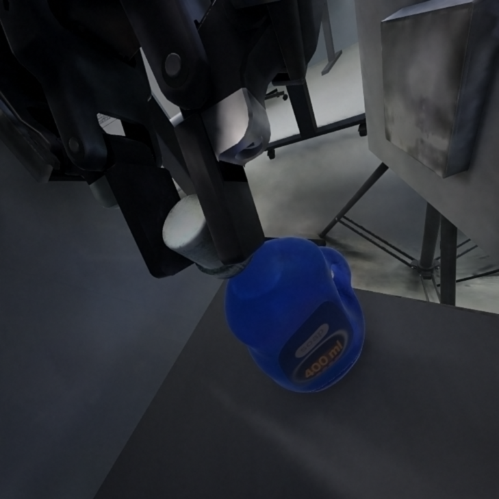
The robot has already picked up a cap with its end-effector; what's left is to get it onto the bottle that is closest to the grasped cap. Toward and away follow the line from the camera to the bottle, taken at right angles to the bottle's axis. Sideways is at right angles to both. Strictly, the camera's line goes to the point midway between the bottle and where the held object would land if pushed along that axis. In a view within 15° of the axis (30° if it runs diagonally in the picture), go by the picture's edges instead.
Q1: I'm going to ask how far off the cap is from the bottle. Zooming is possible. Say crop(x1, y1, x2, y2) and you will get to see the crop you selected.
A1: crop(170, 140, 330, 300)
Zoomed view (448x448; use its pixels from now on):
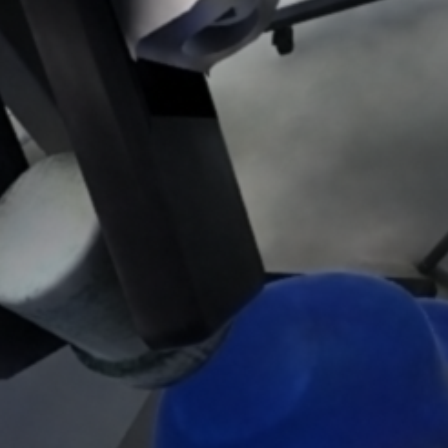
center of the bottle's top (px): x=248, y=328
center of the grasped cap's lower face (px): x=165, y=305
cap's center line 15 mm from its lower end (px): x=96, y=261
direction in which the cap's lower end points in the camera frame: [0.49, 0.37, 0.79]
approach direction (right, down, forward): [0.46, 0.63, 0.62]
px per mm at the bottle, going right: 6.8
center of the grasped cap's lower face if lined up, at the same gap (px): x=221, y=290
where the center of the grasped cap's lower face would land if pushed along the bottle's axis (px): x=193, y=340
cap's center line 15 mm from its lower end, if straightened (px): x=104, y=231

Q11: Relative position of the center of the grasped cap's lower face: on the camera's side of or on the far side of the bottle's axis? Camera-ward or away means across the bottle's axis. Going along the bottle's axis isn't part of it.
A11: far side

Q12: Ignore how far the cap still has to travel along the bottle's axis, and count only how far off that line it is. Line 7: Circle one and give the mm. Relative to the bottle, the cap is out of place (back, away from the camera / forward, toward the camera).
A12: Back, away from the camera, 5.4 mm

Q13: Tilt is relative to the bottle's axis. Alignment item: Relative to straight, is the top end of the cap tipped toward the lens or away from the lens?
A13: The top end is tipped 14° toward the lens.

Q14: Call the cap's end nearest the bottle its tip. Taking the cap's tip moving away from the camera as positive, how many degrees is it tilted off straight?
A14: 14°

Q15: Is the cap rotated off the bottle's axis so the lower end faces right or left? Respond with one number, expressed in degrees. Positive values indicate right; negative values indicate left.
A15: 11

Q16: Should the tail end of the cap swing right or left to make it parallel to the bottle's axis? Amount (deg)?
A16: 11 degrees right

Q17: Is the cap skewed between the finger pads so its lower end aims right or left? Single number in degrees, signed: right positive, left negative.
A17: 1
